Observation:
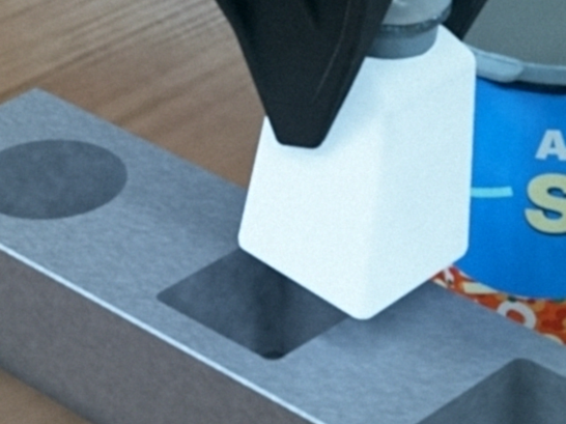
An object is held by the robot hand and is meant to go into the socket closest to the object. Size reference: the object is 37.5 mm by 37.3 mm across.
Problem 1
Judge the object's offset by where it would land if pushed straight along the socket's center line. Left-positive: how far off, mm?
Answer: -18 mm
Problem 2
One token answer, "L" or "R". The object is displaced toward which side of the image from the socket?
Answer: R
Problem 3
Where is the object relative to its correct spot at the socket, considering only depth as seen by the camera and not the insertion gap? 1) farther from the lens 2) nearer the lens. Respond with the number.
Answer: 2
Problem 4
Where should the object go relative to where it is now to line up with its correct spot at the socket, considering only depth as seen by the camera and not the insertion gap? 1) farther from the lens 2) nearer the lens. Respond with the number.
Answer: 1
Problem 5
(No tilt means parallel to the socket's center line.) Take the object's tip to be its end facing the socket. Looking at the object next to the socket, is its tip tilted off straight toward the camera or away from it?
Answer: Its tip is tilted off away from the camera.
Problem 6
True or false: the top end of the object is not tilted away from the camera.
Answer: True
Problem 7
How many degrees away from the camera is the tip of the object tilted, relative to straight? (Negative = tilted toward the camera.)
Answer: 5°
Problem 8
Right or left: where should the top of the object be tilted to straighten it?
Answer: left
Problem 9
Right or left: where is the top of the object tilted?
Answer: right
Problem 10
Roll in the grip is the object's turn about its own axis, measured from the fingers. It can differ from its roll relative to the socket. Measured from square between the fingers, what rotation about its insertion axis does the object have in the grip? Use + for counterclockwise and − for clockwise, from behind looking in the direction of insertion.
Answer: 3°
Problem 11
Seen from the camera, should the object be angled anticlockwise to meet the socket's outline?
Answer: No
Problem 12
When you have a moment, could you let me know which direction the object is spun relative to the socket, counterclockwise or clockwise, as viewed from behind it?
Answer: Counterclockwise
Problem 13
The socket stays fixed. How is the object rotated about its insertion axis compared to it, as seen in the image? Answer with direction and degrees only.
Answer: counterclockwise 3 degrees
